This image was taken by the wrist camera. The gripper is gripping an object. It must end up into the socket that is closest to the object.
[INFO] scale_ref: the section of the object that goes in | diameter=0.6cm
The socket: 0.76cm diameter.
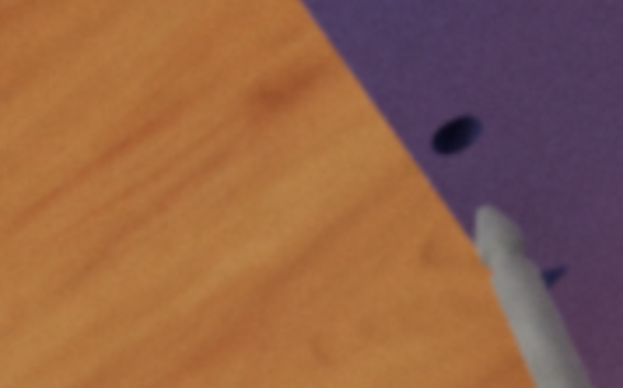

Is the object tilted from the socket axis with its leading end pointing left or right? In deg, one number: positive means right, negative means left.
+3

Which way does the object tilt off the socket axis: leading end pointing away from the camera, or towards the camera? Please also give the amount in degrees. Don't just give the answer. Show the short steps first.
If it were straight, the object would be seen about 57° from end-on
It's seen about 49° from end-on
Its tail end leans 57 - 49 = 8° towards the camera, so its leading end points away from the camera
Answer: 8 deg away

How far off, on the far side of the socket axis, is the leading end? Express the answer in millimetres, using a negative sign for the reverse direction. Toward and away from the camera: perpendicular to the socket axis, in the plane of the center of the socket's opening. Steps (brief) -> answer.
Leading end at (484, 210), socket at (456, 135)
Gap along the axis ≈ 19.1 mm
Pushed straight in, it lands at (427, 104)
Its miss has a component of 41.4 px towards the camera
Scale that way ≈ 4.26 px/mm
Offset = 41.4 / 4.26 = 9.7 mm
Answer: -9.7

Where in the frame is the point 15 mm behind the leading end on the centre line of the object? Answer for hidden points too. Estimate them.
(522, 295)

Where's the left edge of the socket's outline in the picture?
(432, 148)

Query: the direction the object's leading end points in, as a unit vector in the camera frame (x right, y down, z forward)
[-0.27, -0.61, 0.74]

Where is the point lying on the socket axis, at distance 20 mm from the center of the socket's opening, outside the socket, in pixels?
(516, 244)
